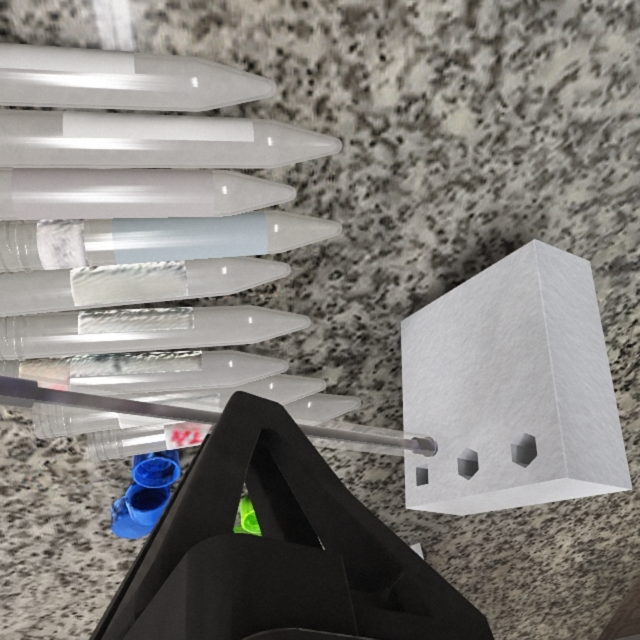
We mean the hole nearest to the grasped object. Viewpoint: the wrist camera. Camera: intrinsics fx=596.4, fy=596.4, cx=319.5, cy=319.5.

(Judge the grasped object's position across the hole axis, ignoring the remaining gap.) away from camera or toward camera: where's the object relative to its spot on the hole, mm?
away from camera, 3 mm
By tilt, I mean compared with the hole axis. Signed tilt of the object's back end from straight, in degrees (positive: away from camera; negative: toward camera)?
-10°
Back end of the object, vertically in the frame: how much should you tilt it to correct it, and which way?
2°, up
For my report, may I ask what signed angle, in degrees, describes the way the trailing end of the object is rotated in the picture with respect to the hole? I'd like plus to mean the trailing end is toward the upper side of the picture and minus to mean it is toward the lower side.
-2°
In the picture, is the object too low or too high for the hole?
It's too high in the picture.
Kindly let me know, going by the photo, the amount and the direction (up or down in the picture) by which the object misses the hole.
Up, 3 mm
